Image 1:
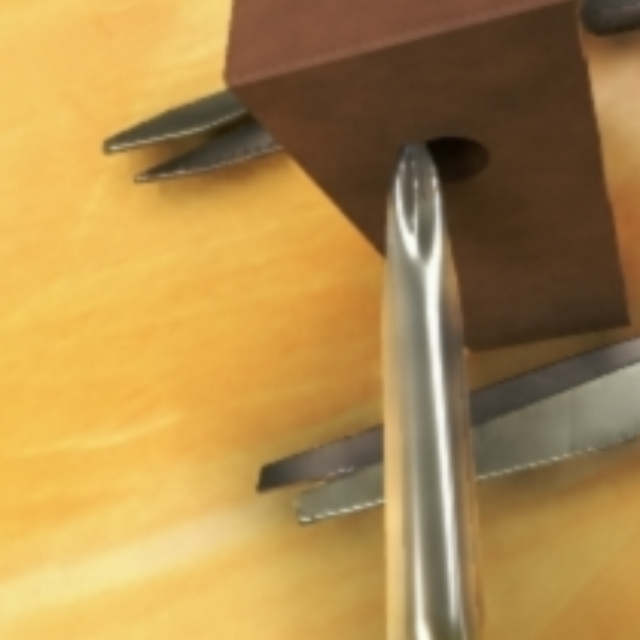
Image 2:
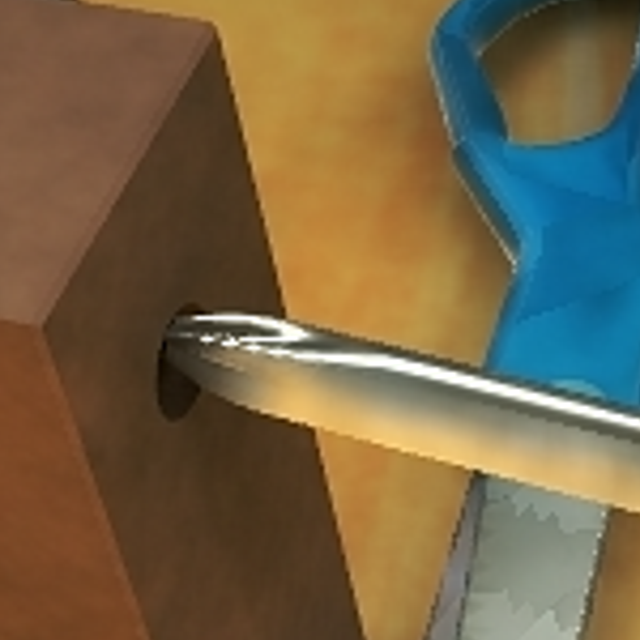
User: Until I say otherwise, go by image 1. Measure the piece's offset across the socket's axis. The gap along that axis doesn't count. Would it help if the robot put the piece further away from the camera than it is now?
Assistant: Yes
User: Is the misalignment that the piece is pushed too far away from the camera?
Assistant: No
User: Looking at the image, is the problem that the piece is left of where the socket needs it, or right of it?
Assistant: It's left of it.
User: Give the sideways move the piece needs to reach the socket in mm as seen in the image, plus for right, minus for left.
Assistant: +2.9 mm
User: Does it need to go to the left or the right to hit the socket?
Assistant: right
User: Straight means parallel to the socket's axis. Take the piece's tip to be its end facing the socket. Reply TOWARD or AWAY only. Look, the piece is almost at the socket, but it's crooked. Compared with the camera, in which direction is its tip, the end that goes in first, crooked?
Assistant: TOWARD
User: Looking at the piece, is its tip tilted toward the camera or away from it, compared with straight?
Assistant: toward
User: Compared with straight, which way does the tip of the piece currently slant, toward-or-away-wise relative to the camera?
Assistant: Toward the camera
